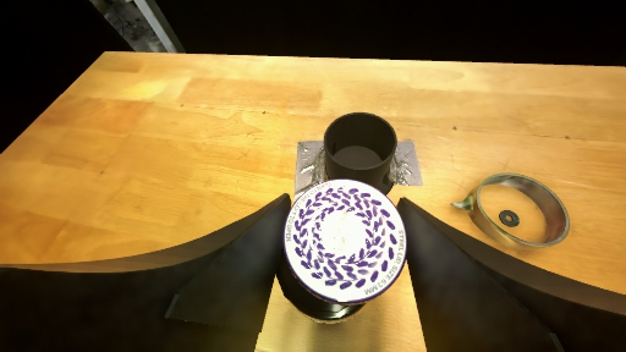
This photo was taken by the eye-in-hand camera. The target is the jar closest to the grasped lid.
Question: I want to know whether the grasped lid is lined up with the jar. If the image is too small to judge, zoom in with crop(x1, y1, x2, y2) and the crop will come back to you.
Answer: crop(240, 120, 460, 340)
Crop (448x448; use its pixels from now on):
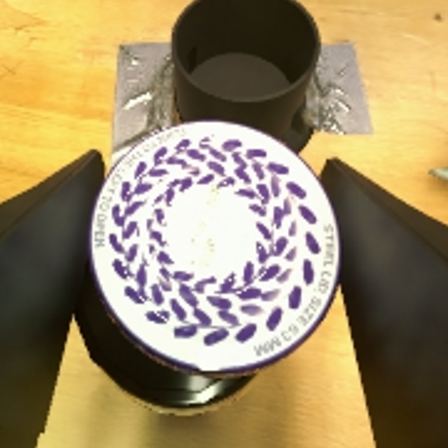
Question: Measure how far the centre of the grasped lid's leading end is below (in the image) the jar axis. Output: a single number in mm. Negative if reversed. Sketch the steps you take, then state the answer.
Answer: Leading end at (209, 237), jar at (173, 276)
Gap along the axis ≈ 6.0 mm
Pushed straight on, it lands at (209, 242)
Its miss has a component of 33.6 px toward the top of the picture
Scale that way ≈ 3.65 px/mm
Offset = 33.6 / 3.65 = 9.2 mm
So: -9.2
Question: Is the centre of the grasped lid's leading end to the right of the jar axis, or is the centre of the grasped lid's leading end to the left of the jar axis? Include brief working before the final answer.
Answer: Leading end at (209, 237), jar at (173, 276)
Gap along the axis ≈ 6.0 mm
Pushed straight on, it lands at (209, 242)
Its miss has a component of 37.4 px to the right
Scale that way ≈ 3.53 px/mm
Offset = 37.4 / 3.53 = 10.6 mm
So: right
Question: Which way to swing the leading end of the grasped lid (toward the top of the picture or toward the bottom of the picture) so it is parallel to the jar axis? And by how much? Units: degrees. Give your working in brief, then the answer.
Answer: Leading end at (209, 237)
10 mm back along its center line: (210, 227)
If it were straight, that would be at (210, 228)
The difference has a component of 1.4 px toward the top of the picture
At about 3.92 px/mm, that's 1.4 / 3.92 = 0.4 mm
Its back end leans asin(0.4 / 10) = 2° that way, so its leading end points toward the bottom of the picture
So: 2° up
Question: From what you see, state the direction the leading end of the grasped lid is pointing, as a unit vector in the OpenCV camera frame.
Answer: [0.10, 0.50, 0.86]
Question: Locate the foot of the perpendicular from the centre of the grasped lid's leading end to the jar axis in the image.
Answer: (172, 273)
